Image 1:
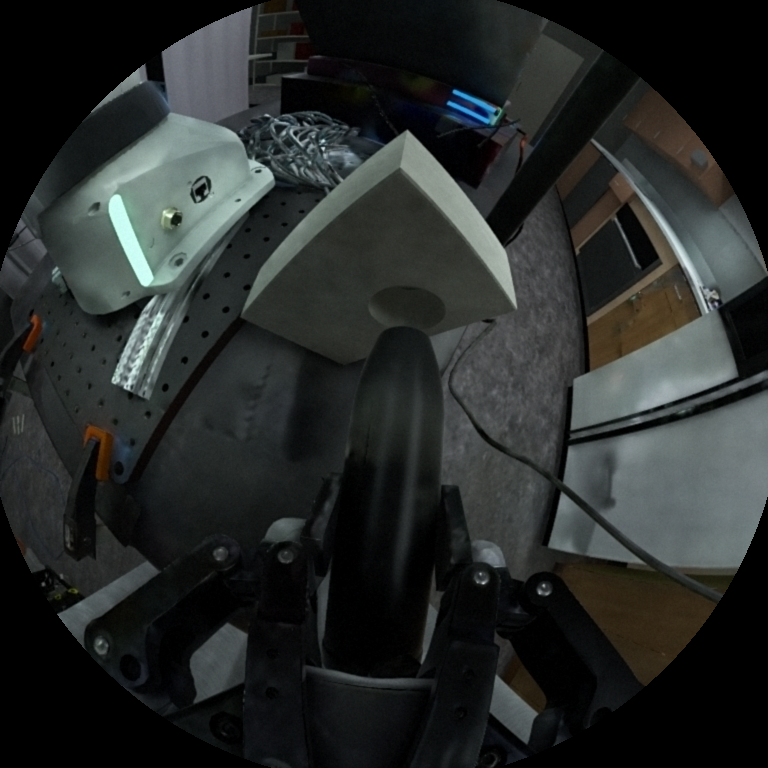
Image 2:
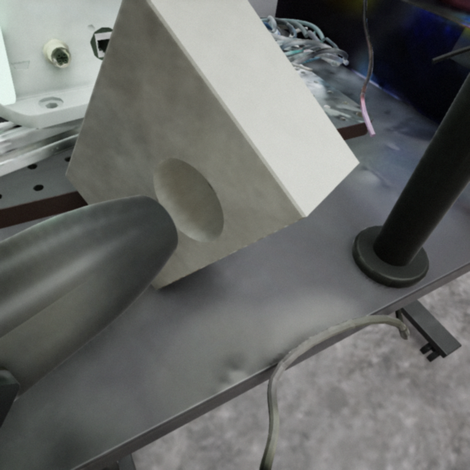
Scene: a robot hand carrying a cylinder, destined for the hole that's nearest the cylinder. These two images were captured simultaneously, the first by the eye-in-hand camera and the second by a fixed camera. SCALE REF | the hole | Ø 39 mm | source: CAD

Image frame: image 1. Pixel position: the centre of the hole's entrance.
(406, 310)
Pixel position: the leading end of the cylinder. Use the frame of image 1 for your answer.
(404, 339)
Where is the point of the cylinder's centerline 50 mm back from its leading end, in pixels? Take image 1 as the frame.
(395, 445)
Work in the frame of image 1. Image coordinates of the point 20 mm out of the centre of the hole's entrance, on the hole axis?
(403, 345)
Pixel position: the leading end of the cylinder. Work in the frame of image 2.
(156, 223)
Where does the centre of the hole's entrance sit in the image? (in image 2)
(186, 202)
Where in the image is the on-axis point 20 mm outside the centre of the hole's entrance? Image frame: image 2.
(150, 227)
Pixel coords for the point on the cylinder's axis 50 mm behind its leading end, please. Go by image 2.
(30, 303)
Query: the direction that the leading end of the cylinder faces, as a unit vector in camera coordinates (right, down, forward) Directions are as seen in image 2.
[0.60, -0.49, 0.63]
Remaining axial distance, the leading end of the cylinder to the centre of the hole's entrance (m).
0.0166 m
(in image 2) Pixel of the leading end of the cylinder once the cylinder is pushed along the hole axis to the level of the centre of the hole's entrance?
(186, 202)
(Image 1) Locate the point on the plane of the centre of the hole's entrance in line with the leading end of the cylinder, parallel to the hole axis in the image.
(406, 310)
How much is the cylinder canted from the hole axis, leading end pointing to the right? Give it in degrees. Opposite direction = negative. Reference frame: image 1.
-1
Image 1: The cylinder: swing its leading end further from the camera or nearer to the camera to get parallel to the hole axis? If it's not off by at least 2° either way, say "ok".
nearer
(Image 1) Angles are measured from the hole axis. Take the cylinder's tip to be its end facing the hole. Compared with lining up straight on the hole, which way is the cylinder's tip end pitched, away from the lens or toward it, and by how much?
Away from the lens, 3°
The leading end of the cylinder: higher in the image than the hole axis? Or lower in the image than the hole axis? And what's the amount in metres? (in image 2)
0.0000 m
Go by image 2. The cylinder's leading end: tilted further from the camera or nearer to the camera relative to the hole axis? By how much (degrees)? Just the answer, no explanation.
further, 3°
